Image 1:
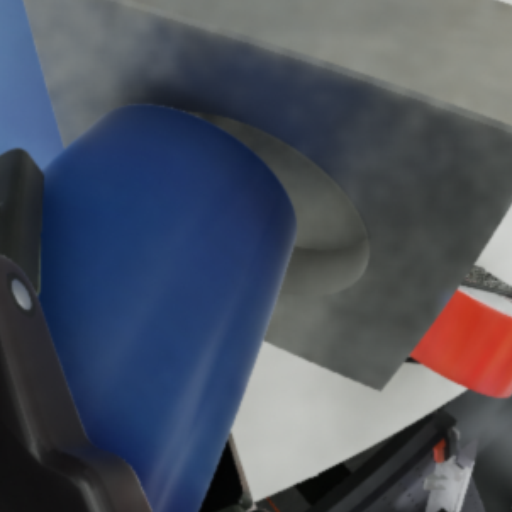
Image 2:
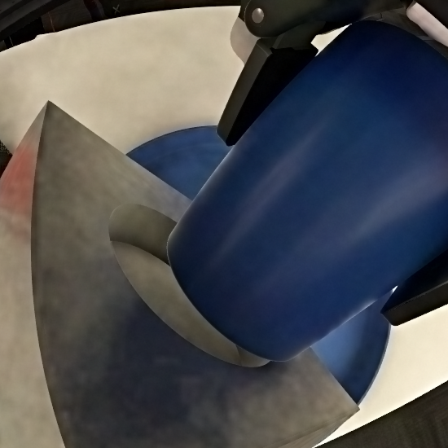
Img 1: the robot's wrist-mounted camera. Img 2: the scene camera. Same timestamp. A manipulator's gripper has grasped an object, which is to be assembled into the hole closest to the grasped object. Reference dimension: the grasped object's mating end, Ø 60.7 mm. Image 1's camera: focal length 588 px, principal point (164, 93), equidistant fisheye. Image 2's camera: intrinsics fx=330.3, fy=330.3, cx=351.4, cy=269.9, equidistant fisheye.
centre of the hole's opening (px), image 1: (241, 215)
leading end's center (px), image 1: (189, 191)
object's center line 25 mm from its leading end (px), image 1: (138, 270)
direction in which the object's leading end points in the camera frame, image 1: [0.48, -0.61, 0.63]
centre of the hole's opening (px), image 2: (198, 278)
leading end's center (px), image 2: (234, 293)
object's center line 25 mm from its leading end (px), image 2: (287, 240)
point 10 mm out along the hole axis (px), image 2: (219, 256)
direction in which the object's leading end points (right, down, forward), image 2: [-0.73, 0.67, 0.07]
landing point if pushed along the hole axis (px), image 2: (229, 298)
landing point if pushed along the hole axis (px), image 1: (194, 184)
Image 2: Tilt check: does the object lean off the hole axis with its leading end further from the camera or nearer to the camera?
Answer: further
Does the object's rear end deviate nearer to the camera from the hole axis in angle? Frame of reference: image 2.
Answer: yes
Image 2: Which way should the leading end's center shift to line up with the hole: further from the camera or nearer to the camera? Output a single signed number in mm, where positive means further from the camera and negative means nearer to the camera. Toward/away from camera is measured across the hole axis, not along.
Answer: -8
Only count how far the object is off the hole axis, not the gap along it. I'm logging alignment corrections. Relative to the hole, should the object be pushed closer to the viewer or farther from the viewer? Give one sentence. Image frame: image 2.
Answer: It should be pushed closer to the viewer.
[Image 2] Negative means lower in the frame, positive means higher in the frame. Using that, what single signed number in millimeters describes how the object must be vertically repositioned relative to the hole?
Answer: +12 mm
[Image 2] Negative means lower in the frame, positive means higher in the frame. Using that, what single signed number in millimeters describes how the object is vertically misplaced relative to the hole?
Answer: -12 mm
